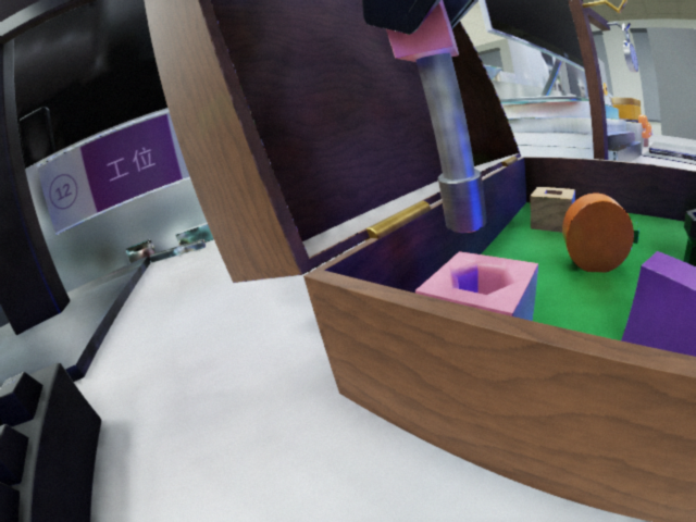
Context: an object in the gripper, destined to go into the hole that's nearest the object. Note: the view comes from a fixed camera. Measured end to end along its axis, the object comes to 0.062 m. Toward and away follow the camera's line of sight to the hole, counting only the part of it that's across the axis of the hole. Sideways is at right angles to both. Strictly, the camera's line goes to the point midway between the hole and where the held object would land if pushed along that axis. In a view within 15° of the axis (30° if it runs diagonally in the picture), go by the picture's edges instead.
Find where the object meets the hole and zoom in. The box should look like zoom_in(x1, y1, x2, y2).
zoom_in(260, 70, 550, 360)
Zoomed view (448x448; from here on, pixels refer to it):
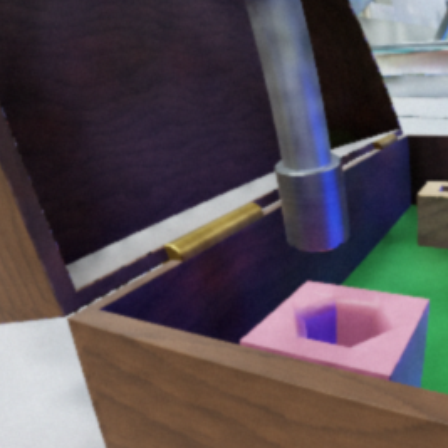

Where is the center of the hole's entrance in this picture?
[342, 318]

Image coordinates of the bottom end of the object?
[318, 237]

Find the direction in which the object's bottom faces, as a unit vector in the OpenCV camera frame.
[0.29, 0.83, 0.48]

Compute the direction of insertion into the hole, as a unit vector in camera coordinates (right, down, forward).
[0.20, 0.91, 0.38]

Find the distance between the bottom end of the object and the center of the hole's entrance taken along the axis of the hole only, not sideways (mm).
12.1 mm

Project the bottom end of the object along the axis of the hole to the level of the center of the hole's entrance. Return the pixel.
[321, 299]

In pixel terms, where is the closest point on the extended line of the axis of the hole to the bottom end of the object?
[340, 251]

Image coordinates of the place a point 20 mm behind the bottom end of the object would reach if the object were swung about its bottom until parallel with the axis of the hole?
[307, 123]

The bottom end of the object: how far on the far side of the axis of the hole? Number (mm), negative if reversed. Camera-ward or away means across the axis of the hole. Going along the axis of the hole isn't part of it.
7.9

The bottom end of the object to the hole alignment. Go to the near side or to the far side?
near side

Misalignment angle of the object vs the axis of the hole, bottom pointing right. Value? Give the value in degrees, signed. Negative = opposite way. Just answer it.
2.5

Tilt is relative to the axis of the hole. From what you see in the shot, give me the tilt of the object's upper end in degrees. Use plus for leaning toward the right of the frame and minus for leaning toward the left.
-2.5°

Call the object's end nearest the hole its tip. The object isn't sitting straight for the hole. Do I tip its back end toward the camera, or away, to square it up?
Away

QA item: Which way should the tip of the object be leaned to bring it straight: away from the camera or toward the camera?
The tip should be leaned 8.8° toward the camera.

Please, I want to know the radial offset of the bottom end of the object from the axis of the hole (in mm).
8.7 mm
